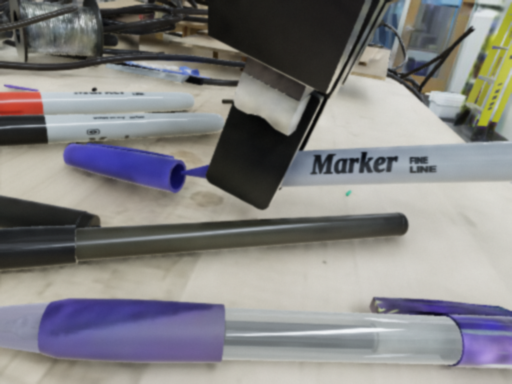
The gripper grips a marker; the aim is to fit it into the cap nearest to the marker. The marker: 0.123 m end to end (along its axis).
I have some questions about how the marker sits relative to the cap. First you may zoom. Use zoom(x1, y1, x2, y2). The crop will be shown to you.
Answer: zoom(120, 130, 220, 230)
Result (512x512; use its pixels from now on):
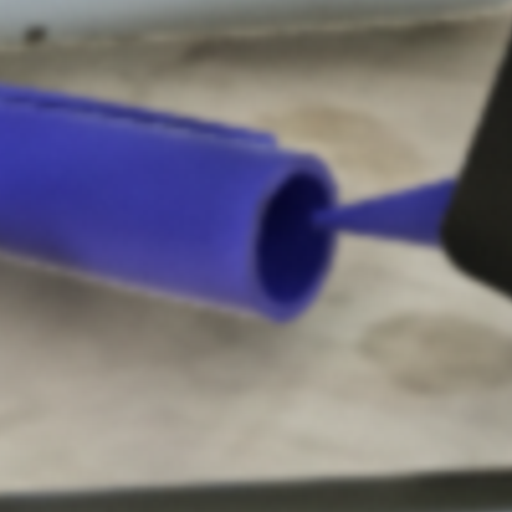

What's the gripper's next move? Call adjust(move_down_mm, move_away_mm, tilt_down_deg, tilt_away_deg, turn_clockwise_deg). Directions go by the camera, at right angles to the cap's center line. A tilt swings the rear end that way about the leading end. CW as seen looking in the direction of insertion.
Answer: adjust(1.4, 1.9, 12, 1, 0)

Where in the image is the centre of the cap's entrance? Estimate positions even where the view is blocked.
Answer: [294, 238]

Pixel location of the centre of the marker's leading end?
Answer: [313, 220]

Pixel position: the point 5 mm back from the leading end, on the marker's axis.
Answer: [379, 218]

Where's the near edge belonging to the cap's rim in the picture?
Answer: [258, 231]

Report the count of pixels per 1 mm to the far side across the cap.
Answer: 7.7

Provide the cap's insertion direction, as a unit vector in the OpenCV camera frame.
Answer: [-0.92, -0.19, 0.33]

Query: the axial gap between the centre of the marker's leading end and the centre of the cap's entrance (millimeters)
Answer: 2.3 mm

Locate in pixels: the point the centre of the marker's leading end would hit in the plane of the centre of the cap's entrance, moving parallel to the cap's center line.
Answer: [284, 214]
